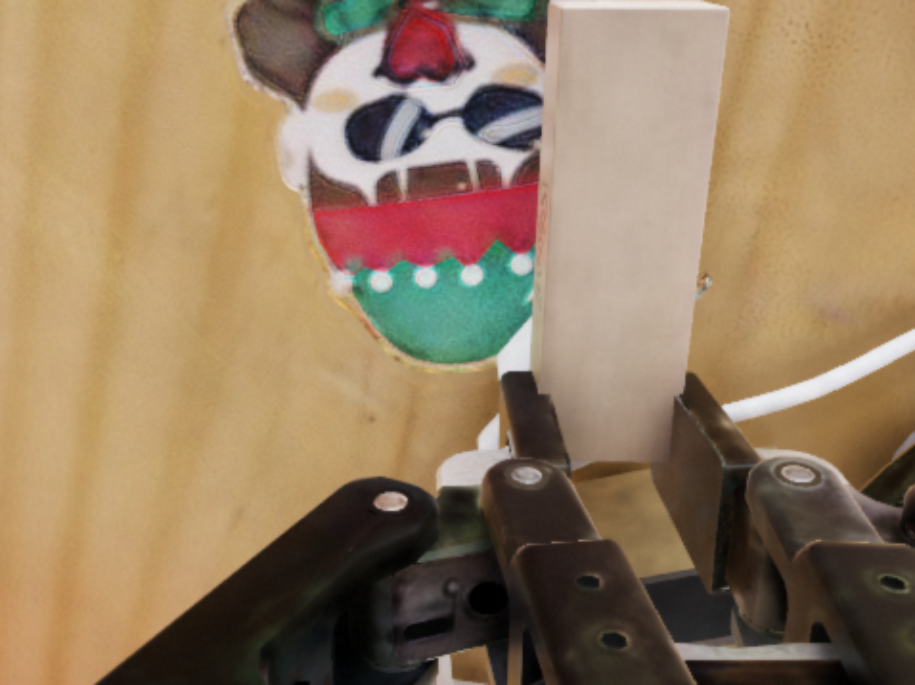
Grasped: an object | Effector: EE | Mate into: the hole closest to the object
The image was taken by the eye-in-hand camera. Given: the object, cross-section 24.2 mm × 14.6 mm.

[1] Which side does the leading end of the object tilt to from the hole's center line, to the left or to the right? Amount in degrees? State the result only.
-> 13° left
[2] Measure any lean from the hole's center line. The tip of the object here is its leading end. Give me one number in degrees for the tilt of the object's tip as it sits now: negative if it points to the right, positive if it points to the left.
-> +13°
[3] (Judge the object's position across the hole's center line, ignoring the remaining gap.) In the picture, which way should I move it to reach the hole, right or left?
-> right
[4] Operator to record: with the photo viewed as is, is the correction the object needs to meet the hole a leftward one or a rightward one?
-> Rightward
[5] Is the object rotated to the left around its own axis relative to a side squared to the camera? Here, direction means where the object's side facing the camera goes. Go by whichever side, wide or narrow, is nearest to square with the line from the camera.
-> no
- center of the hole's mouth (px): (707, 604)
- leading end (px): (597, 441)
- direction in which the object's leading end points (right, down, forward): [-0.01, 0.93, 0.37]
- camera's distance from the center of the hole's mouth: 19.0 cm
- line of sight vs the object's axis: 60°
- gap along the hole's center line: 36.9 mm
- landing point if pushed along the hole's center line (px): (628, 607)
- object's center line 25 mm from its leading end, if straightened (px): (573, 313)
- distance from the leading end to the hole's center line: 14.7 mm
